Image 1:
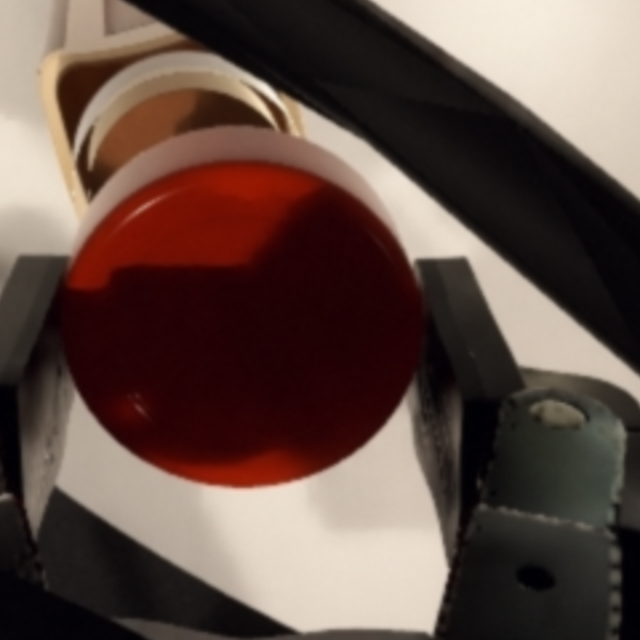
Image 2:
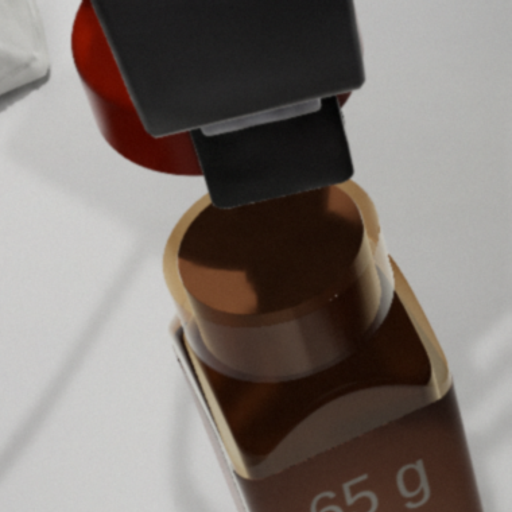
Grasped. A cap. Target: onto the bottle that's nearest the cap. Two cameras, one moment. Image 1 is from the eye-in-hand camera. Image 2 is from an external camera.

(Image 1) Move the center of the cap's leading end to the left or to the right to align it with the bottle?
Left

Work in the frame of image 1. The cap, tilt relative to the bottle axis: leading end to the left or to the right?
Right
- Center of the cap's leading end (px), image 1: x=237, y=287
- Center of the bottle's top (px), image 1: x=193, y=190
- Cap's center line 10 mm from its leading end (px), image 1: x=239, y=319
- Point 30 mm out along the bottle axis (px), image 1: x=208, y=261
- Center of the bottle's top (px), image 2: x=268, y=242
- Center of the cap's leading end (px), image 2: x=225, y=73
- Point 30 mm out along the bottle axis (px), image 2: x=228, y=115
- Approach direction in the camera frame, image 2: [0.33, 0.67, 0.67]
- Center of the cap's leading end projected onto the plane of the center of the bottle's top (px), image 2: x=273, y=227
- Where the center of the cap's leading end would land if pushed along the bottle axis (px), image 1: x=214, y=197

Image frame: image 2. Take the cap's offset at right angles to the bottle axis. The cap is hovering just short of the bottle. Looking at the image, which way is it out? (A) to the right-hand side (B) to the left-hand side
A

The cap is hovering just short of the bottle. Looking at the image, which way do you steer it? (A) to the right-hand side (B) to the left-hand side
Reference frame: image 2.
B
